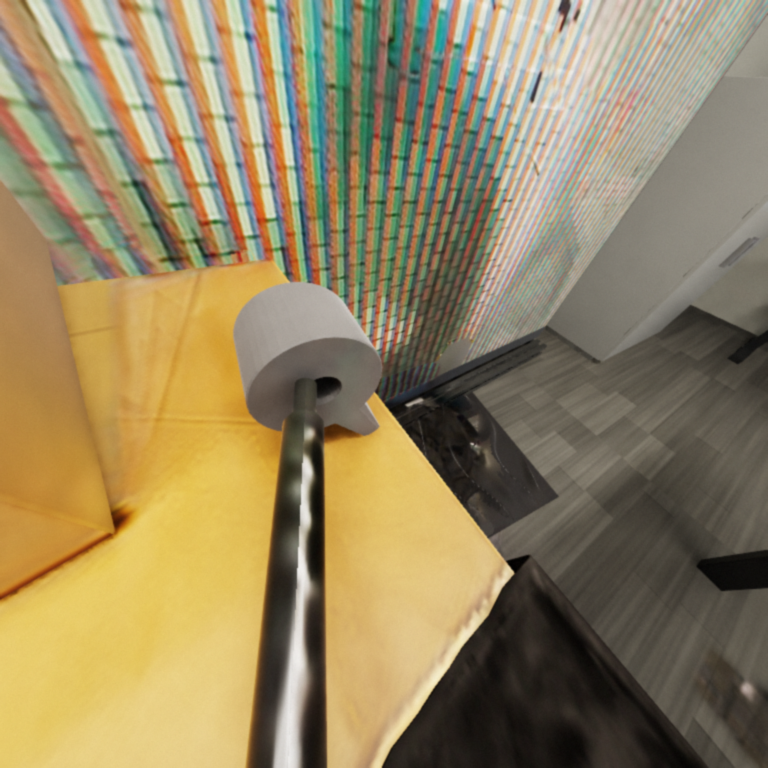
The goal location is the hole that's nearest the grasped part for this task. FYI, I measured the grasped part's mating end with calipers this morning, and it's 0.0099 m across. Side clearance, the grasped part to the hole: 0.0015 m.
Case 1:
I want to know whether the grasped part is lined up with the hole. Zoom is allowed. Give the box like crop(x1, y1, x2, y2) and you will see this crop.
crop(220, 310, 410, 500)
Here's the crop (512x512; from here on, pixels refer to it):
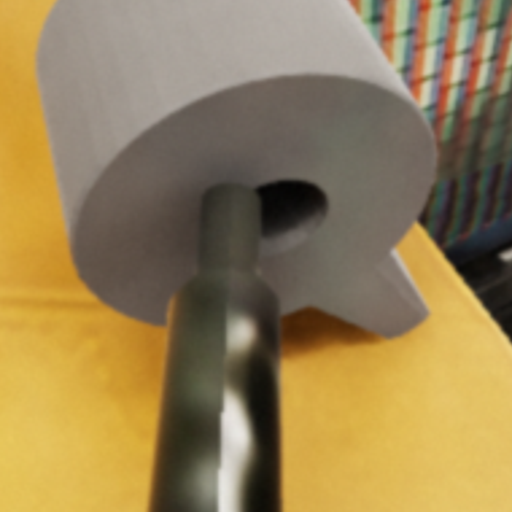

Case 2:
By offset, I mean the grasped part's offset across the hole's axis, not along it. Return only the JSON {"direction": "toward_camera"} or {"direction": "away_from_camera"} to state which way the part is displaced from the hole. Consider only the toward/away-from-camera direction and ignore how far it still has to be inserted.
{"direction": "toward_camera"}

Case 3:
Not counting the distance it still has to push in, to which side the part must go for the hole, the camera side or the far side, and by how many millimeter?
To the far side, 7.6 mm.

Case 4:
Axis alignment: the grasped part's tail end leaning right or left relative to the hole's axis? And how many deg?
Left, 17°

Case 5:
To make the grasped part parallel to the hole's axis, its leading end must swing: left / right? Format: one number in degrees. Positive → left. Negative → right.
17

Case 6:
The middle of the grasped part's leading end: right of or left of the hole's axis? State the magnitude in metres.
Left, 0.0036 m

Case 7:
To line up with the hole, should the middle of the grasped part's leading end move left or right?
Right

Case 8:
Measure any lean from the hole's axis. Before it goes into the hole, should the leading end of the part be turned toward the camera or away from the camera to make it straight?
toward

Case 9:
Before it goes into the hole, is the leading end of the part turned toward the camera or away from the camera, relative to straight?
away

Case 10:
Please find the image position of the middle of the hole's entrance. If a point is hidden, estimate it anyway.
(275, 219)

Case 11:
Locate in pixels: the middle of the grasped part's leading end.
(231, 201)

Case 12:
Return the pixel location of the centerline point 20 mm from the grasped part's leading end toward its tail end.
(222, 376)

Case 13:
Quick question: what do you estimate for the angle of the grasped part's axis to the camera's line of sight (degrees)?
50°

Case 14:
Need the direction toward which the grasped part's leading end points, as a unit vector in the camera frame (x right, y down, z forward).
[-0.15, -0.76, 0.63]

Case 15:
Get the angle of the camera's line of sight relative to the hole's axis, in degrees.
52°

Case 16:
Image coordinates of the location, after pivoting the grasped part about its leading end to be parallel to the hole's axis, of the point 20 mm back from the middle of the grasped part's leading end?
(292, 359)

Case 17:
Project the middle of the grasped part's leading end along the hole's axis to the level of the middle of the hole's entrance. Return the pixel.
(227, 190)
